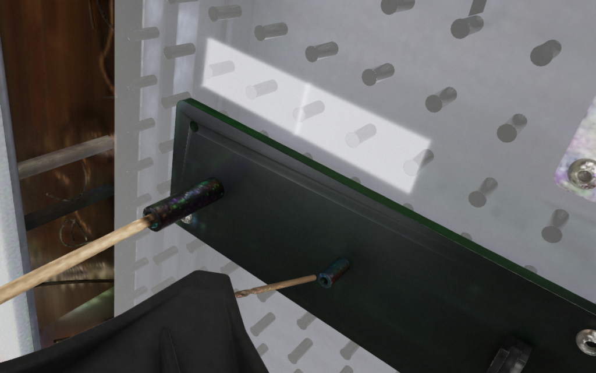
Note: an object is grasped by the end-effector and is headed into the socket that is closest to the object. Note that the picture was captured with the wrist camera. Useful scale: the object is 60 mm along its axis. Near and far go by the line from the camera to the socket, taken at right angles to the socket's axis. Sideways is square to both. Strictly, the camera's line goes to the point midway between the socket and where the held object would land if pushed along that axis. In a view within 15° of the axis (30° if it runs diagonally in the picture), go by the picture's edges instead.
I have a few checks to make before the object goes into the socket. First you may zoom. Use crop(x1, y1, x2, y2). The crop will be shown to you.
crop(260, 260, 360, 360)
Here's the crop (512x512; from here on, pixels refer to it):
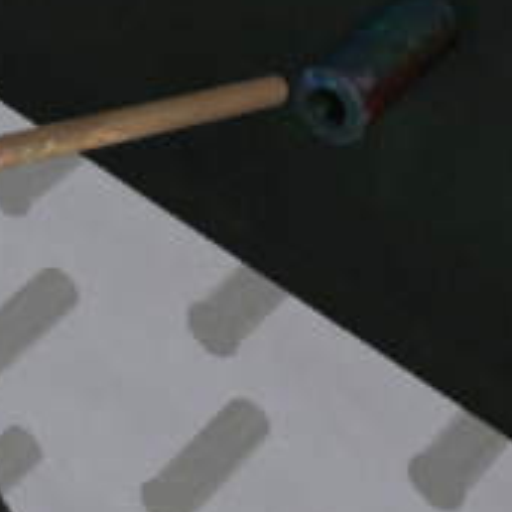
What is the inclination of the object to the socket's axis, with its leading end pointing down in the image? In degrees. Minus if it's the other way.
19
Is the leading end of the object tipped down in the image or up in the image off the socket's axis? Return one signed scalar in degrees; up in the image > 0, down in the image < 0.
-19
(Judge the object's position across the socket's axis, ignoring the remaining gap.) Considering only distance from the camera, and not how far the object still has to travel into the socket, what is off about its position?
It is too far from the camera
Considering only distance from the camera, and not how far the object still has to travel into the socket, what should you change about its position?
Move it closer to the camera
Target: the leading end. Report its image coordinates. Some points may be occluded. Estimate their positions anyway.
(278, 89)
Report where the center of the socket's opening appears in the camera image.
(327, 107)
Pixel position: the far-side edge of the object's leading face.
(270, 96)
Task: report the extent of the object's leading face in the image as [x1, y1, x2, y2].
[268, 74, 289, 104]
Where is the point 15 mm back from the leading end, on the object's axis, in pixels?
(132, 122)
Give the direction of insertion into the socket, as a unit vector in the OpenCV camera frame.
[0.57, -0.34, 0.75]
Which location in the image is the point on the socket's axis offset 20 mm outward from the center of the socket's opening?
(175, 243)
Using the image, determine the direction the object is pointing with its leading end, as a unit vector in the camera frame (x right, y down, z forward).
[0.72, -0.04, 0.69]
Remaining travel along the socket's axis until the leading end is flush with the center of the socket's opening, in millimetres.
1.8 mm
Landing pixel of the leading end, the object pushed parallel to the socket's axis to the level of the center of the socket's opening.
(291, 78)
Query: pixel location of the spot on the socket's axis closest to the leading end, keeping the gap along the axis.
(314, 118)
